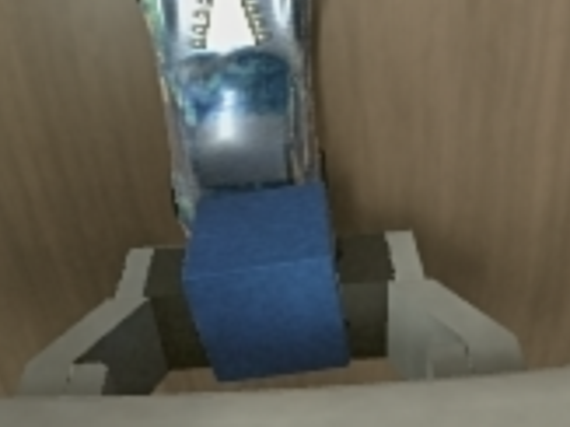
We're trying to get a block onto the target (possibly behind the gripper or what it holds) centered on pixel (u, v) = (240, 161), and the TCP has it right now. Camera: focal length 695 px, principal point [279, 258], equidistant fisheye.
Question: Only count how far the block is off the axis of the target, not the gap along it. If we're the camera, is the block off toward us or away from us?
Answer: away from us
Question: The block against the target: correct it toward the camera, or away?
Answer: toward the camera
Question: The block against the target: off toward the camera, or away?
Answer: away
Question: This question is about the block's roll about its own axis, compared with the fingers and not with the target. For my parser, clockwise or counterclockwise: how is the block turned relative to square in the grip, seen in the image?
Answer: counterclockwise
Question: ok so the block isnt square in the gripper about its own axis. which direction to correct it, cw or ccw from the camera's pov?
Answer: cw
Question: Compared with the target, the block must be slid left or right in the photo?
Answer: Left
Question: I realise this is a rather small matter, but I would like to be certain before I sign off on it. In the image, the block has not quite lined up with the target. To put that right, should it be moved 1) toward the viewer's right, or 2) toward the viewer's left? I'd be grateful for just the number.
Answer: 2
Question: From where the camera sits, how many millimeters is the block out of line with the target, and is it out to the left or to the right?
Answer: 7 mm, to the right
